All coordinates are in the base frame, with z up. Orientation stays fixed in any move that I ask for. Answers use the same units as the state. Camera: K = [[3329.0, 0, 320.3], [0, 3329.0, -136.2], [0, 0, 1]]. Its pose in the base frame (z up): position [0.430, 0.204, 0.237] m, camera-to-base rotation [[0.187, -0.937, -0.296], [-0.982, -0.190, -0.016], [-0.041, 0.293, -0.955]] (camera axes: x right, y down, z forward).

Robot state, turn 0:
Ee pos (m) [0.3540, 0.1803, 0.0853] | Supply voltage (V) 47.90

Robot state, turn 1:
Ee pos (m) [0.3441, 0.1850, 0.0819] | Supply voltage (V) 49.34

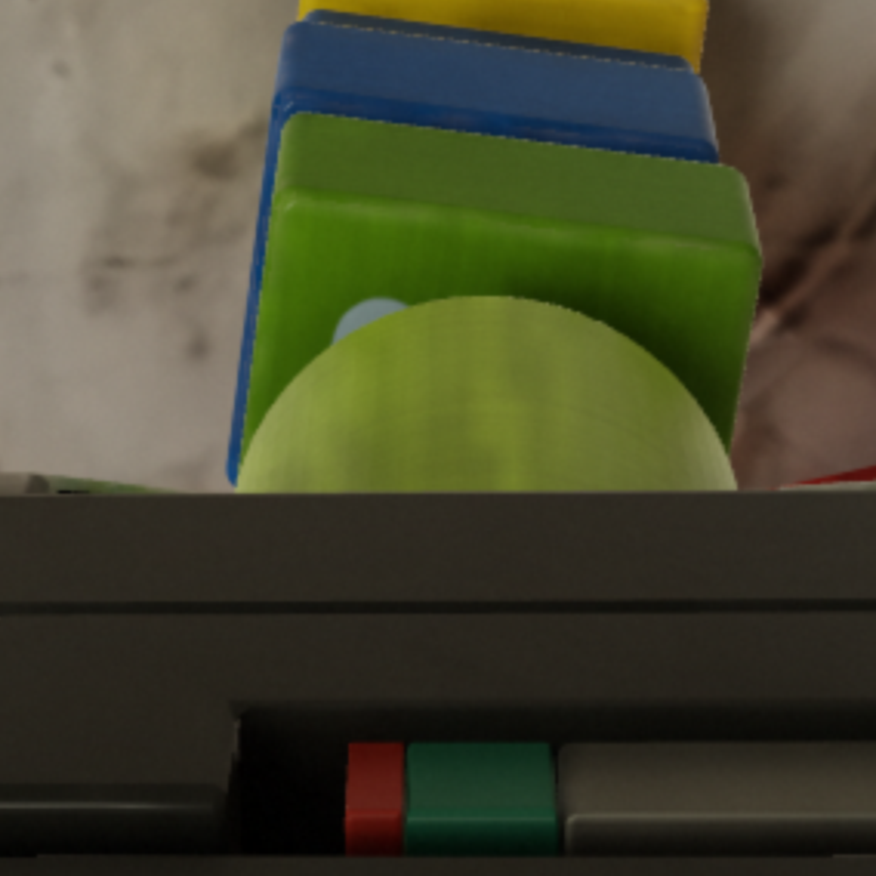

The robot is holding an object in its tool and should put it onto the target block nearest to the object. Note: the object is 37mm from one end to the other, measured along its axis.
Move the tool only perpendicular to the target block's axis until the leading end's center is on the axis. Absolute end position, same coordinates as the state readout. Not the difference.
[0.3443, 0.1849, 0.0819]
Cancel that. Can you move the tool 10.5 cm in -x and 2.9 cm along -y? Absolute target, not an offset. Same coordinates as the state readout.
[0.2391, 0.1560, 0.0819]
